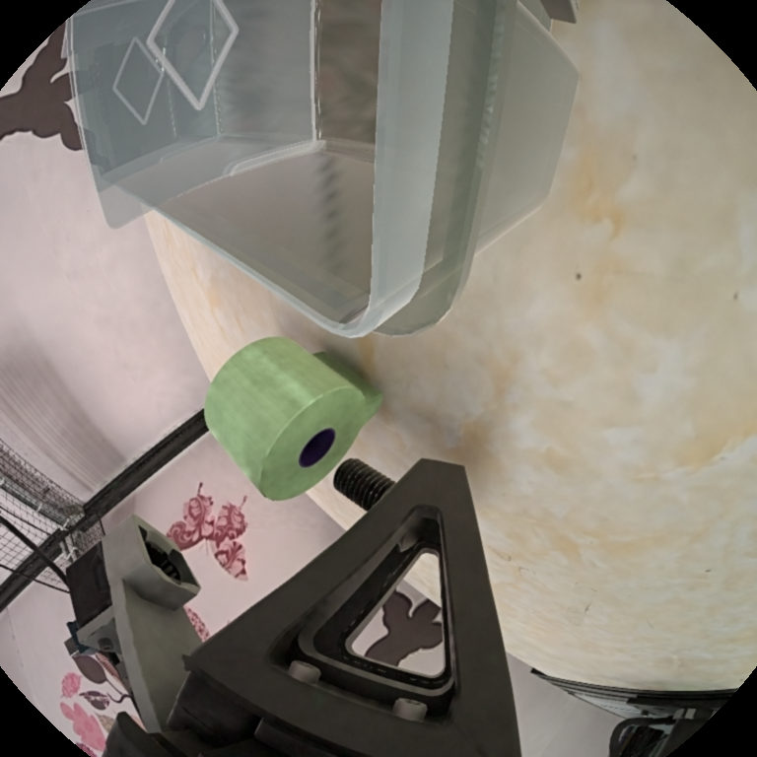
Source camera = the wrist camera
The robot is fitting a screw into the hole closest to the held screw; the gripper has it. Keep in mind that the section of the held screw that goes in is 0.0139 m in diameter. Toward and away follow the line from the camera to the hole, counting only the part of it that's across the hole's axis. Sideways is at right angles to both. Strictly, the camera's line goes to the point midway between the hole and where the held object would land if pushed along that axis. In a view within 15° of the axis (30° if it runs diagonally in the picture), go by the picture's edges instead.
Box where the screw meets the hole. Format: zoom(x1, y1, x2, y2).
zoom(260, 380, 480, 600)
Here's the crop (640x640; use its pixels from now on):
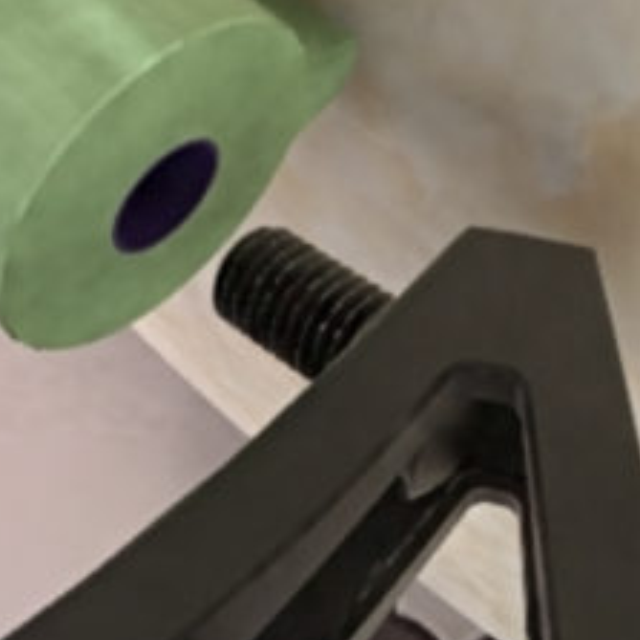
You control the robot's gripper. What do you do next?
Tilt the screw's rear end 6 degrees toward the bottom of the picture and 13 degrees to the far side, pivoting on its leading end. Move the screw 4.8 mm to the near side. Then push it straight in.
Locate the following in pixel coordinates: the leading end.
(245, 270)
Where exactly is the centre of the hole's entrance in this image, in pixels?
(167, 197)
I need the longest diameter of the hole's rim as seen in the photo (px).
131
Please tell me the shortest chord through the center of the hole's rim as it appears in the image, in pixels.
57
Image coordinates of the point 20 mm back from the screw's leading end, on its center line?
(371, 353)
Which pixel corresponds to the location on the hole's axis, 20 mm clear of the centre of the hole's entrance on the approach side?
(285, 300)
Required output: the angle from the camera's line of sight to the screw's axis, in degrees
58
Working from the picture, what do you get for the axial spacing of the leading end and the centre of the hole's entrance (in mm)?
12.3
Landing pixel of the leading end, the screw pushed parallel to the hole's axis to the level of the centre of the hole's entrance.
(177, 210)
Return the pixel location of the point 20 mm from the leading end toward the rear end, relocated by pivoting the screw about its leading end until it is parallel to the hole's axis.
(368, 373)
